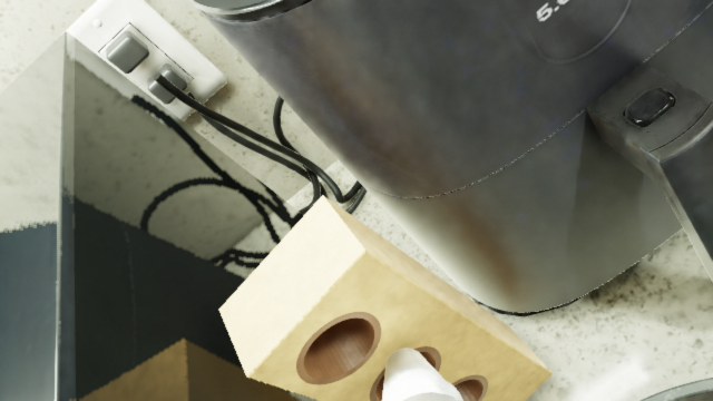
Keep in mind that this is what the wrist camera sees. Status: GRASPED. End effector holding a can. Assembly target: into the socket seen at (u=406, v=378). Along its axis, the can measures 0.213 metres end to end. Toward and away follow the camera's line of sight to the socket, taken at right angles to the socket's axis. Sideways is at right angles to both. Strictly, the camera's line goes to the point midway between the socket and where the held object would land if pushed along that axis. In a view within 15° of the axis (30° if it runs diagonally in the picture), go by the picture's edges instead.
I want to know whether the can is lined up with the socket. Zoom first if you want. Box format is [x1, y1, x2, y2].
[320, 221, 500, 401]
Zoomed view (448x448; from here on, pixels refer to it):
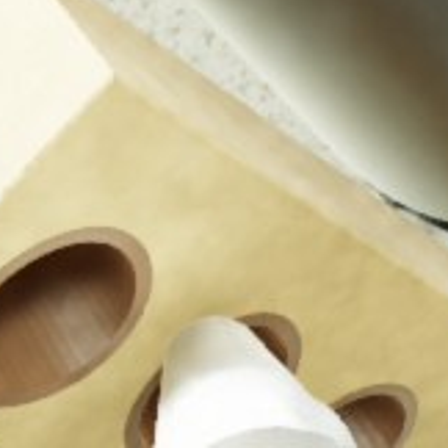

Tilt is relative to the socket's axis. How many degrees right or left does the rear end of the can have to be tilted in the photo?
11° right.

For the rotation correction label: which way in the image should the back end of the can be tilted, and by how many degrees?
Right, 11°

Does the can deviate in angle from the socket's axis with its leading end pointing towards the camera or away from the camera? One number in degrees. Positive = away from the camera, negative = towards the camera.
20

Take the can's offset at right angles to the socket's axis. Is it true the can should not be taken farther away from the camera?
No
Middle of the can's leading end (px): (208, 348)
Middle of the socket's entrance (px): (215, 392)
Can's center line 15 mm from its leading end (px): (224, 398)
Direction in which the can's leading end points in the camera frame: [-0.13, -0.36, 0.92]
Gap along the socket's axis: 4.0 mm
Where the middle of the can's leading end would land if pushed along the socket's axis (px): (197, 334)
